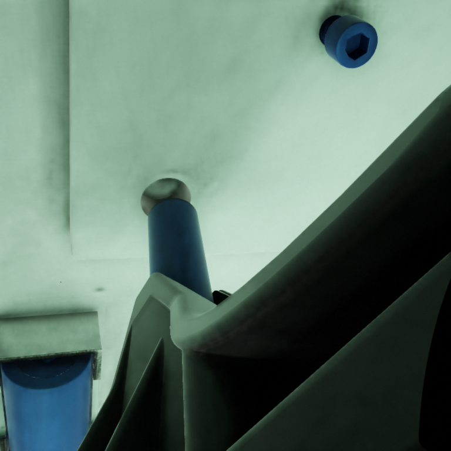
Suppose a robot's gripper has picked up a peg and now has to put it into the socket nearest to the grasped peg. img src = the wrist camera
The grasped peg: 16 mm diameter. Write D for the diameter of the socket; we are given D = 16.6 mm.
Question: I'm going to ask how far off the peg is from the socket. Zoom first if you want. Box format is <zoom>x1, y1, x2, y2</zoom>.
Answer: <zoom>50, 130, 250, 330</zoom>
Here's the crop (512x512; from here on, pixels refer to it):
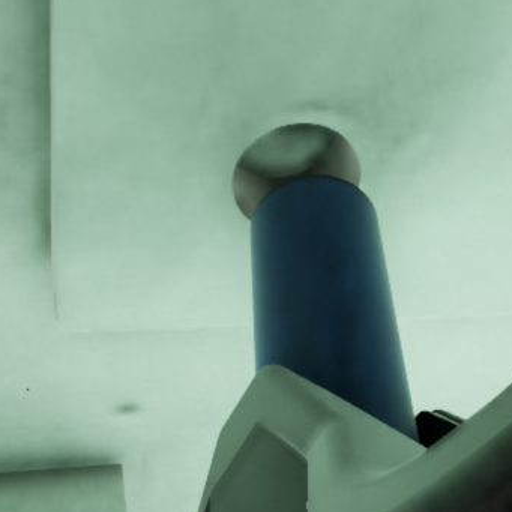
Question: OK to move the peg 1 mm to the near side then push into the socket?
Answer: Not yet. Tilt the peg's back end 7 degrees right and 4 degrees to the far side, pivoting on its leading end. Then make that move, and push it straight in.
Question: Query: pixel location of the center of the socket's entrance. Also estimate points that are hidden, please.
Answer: (297, 180)
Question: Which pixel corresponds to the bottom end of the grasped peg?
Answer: (314, 227)
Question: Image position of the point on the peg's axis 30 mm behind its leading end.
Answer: (331, 382)
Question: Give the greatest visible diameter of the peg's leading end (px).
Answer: 128 px
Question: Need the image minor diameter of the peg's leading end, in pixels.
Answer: 106 px
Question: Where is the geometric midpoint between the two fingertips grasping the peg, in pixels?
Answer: (328, 417)
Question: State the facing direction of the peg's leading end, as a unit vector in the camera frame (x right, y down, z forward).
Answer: [-0.14, -0.56, 0.82]
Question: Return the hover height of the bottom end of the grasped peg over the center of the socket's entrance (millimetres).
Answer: 10 mm
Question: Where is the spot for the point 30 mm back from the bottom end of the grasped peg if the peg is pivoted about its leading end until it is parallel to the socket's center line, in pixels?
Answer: (368, 386)
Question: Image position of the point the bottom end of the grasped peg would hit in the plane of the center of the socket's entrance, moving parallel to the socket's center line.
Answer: (299, 184)
